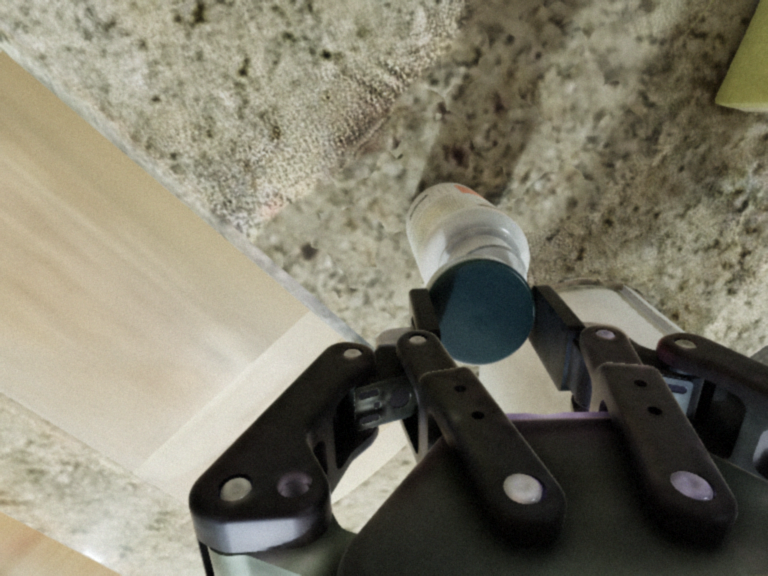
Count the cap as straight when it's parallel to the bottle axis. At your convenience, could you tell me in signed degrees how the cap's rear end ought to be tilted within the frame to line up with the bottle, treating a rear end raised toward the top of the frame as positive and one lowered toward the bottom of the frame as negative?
-9°

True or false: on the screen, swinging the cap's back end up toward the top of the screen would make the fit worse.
True

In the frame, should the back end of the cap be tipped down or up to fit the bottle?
down

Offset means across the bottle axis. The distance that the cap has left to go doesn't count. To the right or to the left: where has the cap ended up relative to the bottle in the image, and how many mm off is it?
To the left, 9.5 mm

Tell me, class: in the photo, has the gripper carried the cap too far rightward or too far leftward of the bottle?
It has carried it too far leftward.

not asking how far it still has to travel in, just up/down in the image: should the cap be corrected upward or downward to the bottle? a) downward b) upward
b

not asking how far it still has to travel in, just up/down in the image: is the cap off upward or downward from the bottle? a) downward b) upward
a

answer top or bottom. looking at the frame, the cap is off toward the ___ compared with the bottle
bottom

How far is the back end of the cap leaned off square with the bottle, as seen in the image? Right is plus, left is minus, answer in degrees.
-5°
